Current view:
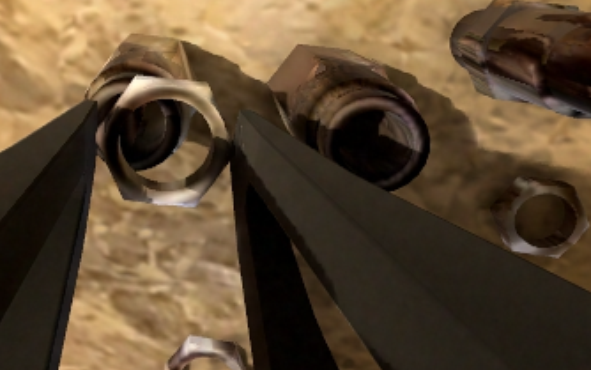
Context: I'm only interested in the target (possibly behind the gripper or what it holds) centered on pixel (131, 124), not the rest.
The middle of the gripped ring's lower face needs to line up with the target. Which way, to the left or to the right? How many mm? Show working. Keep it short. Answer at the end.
Leading end at [165, 138], target at [131, 124]
Gap along the axis ≈ 2.8 mm
Pushed straight on, it lands at [166, 133]
Its miss has a component of 35.2 px to the right
Scale that way ≈ 4.66 px/mm
Offset = 35.2 / 4.66 = 7.6 mm
=> left, 7.6 mm
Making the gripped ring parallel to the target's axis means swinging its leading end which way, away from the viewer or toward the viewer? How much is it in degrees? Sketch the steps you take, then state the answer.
If it were straight, the gripped ring would be seen about 22° from end-on
It's seen about 21° from end-on
Its rear end leans 22 - 21 = 1° toward the viewer, so its leading end points away from the viewer
=> toward, 1°
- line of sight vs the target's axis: 22°
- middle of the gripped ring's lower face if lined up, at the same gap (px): [130, 129]
